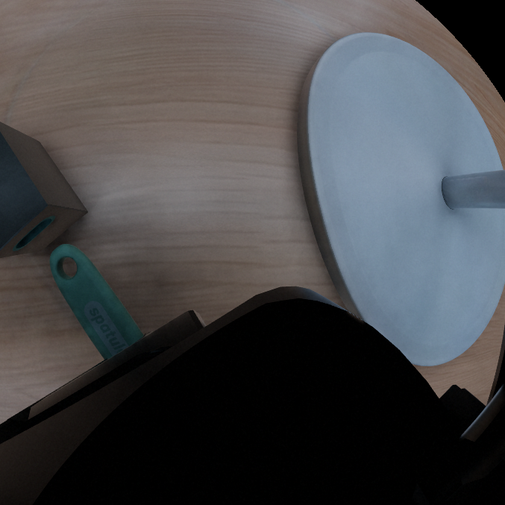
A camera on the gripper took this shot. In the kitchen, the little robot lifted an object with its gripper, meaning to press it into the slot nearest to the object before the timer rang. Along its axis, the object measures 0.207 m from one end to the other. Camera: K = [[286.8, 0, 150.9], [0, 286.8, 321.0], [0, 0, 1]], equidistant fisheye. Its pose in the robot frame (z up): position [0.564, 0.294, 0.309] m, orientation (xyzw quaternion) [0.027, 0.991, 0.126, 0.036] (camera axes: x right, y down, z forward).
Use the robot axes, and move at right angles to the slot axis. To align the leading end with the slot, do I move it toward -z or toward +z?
-z
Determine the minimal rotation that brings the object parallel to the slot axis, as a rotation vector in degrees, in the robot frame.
[0, 0, 1]
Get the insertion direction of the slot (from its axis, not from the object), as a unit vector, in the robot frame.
[0.50, -0.86, 0.00]
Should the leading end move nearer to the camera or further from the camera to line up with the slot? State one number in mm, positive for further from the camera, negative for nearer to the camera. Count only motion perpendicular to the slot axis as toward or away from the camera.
+4.4
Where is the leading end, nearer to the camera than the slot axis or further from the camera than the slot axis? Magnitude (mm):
4.4 mm nearer
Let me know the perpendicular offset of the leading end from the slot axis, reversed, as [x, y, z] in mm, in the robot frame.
[4.8, 2.8, -2.6]
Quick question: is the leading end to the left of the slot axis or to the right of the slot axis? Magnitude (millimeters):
4.4 mm right
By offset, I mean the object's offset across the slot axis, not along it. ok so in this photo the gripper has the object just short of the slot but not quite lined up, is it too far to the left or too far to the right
too far to the right
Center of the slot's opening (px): (33, 233)
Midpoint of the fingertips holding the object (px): (135, 360)
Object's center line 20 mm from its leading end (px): (88, 295)
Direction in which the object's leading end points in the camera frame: [-0.54, -0.82, -0.18]
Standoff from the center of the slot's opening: 10.7 mm
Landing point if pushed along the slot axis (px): (41, 223)
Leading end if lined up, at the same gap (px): (48, 256)
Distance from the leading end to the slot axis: 6.2 mm
